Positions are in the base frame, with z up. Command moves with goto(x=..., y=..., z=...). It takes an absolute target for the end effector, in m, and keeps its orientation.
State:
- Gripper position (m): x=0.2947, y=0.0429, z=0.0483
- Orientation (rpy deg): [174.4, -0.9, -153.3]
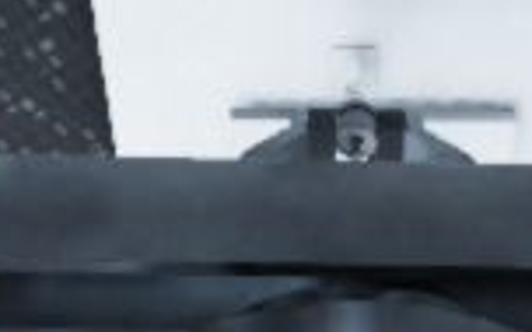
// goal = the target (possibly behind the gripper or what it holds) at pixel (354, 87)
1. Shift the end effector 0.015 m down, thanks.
goto(x=0.2947, y=0.0429, z=0.0333)
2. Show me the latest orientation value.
[174.4, -0.9, -153.3]
